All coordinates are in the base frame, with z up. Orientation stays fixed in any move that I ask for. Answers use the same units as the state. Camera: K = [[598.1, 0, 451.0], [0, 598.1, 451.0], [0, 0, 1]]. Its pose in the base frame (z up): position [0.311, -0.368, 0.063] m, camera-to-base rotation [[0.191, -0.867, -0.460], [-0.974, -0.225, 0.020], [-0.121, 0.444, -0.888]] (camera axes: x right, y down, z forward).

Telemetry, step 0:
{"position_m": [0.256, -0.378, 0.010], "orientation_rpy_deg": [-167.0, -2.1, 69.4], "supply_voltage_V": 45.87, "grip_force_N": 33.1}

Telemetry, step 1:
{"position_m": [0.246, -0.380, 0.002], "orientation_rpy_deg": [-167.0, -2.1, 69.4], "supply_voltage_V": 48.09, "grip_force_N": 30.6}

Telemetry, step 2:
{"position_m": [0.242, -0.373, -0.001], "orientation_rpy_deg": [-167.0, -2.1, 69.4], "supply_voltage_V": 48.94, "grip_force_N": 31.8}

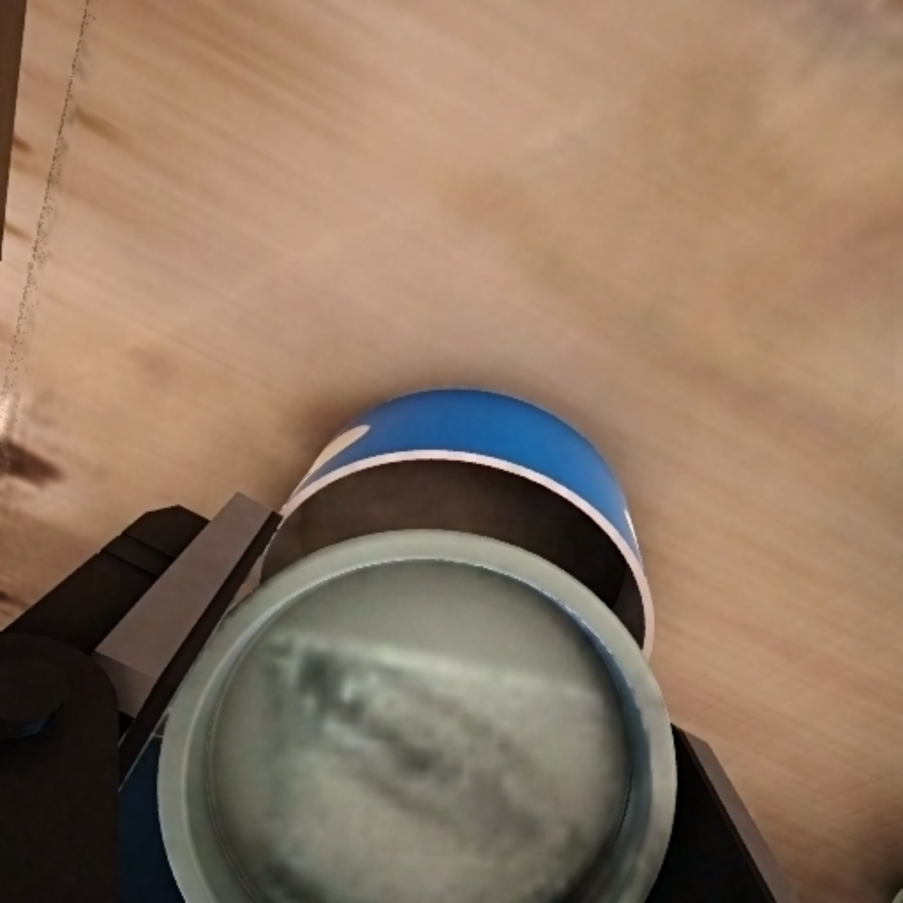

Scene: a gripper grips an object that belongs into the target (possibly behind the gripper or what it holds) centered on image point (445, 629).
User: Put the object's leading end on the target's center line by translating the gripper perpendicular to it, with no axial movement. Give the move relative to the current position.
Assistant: [0.010, 0.000, 0.000]
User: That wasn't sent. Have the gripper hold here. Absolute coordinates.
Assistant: [0.242, -0.373, -0.001]
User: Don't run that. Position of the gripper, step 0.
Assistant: [0.256, -0.378, 0.010]
